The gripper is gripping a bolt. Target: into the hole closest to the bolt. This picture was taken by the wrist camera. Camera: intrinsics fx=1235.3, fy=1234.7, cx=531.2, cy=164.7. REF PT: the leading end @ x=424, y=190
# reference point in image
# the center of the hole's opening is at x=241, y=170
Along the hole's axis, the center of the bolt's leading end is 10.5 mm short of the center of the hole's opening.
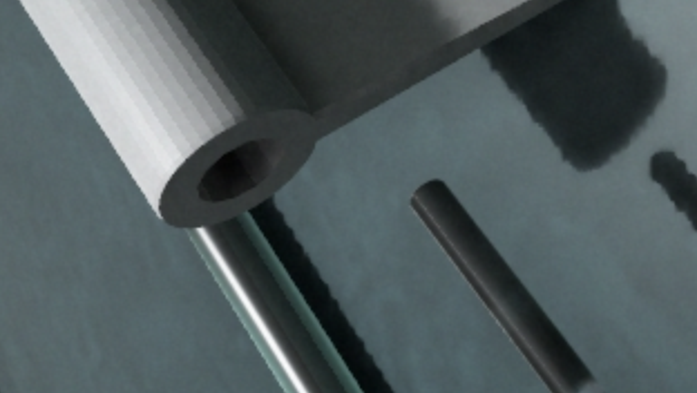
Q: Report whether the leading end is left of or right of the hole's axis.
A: Right
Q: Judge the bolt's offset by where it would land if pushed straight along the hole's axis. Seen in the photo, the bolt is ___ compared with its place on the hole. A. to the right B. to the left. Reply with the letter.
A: A
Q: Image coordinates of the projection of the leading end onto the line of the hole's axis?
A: x=295, y=250
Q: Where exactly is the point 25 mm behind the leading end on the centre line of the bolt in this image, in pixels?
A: x=569, y=380
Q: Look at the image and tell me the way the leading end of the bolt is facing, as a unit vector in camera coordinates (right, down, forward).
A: [-0.59, -0.73, 0.33]
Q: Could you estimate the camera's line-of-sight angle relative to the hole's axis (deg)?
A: 63.3°
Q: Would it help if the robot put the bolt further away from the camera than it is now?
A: No
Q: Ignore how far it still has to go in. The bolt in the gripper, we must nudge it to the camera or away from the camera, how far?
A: To the camera, 6.4 mm.
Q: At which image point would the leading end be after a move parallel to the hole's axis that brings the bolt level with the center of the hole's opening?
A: x=369, y=116
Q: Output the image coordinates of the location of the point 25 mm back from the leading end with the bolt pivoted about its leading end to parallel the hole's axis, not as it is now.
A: x=566, y=383
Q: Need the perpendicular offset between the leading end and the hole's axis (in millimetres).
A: 15.3 mm
